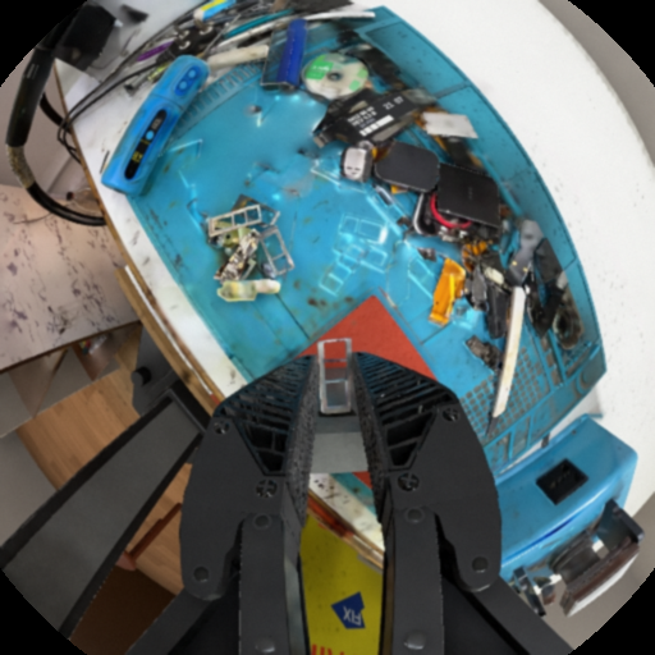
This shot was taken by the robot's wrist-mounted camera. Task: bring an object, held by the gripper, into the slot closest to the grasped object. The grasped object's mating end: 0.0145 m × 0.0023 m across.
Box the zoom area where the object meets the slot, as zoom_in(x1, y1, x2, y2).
zoom_in(260, 280, 420, 440)
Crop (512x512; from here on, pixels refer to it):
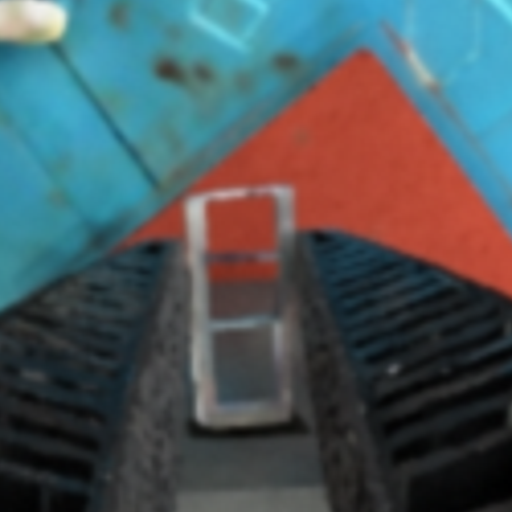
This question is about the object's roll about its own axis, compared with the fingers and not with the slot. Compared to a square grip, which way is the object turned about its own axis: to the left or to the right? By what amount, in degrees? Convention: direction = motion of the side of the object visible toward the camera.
right, 4 deg
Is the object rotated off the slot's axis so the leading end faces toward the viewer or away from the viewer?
away
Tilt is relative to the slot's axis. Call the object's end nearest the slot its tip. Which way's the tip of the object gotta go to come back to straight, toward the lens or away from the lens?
Toward
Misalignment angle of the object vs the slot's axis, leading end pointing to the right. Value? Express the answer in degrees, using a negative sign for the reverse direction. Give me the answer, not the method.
0
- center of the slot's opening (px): (246, 427)
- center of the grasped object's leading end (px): (244, 422)
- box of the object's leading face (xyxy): [199, 415, 292, 429]
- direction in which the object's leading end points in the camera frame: [0.04, 0.96, 0.29]
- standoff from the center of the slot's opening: 0.002 m
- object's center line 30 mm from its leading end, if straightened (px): (240, 228)
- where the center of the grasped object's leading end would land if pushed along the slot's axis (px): (244, 434)
